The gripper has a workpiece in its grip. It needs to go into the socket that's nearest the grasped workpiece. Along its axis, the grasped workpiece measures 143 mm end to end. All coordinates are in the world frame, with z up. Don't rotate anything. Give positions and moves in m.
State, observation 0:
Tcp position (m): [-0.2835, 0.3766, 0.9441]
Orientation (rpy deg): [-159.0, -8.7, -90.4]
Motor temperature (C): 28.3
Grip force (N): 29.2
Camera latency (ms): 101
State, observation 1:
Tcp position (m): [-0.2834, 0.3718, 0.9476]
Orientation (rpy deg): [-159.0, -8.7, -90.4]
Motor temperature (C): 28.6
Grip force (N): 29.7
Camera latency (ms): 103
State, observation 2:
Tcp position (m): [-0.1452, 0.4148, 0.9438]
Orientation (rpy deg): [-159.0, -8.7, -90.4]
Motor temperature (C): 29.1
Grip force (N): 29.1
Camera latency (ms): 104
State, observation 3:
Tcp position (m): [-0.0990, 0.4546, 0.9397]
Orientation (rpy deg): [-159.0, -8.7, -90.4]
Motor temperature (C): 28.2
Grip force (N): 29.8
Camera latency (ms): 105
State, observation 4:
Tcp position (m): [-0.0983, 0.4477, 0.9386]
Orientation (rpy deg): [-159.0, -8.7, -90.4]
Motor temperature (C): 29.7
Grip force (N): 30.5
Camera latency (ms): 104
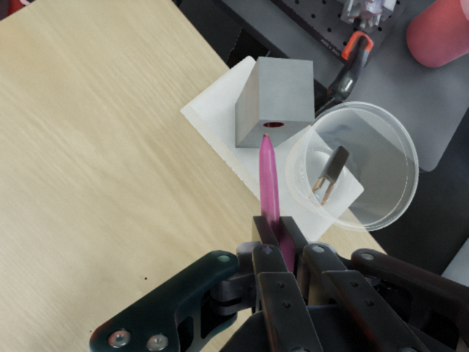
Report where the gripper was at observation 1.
[-0.2834, 0.3718, 0.9476]

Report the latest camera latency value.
104 ms

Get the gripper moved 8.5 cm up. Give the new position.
[-0.0983, 0.4477, 1.0236]
